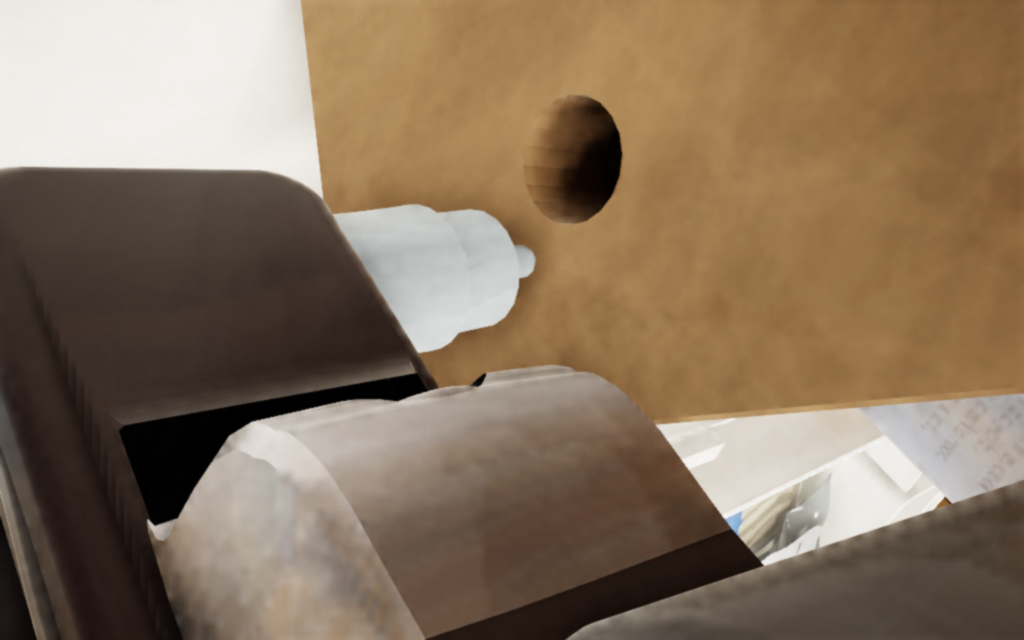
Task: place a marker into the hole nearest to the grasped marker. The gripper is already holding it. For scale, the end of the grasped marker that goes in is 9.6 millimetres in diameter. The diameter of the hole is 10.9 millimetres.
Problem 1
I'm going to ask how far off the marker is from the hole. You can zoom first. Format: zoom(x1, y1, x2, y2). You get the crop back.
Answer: zoom(200, 10, 710, 520)
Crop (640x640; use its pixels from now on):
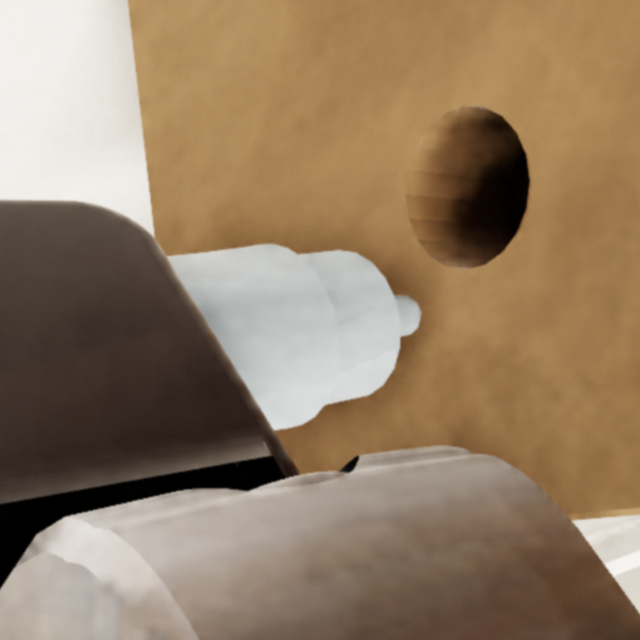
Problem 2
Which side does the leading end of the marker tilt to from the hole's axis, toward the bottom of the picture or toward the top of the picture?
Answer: up
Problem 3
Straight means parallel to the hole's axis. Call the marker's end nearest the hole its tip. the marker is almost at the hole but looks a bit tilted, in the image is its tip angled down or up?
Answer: its tip is angled up.
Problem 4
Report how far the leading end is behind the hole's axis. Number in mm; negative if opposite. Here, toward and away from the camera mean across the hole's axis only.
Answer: 2
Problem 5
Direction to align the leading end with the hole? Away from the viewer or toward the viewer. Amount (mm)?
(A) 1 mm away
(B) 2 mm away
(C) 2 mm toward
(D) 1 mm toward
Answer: C
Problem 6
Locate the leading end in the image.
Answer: (414, 313)
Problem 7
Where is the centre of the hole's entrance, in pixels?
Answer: (465, 188)
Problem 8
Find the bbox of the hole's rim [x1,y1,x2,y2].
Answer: [405, 105, 529, 269]
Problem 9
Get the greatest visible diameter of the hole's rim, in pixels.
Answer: 164 px
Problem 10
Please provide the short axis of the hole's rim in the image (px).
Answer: 122 px
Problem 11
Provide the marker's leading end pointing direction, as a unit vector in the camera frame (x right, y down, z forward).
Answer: [0.68, -0.15, 0.72]
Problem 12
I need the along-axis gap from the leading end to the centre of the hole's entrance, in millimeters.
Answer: 2 mm
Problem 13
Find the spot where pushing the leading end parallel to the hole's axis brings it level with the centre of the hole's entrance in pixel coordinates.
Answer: (436, 313)
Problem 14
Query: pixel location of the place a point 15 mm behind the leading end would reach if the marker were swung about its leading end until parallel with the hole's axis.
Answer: (245, 312)
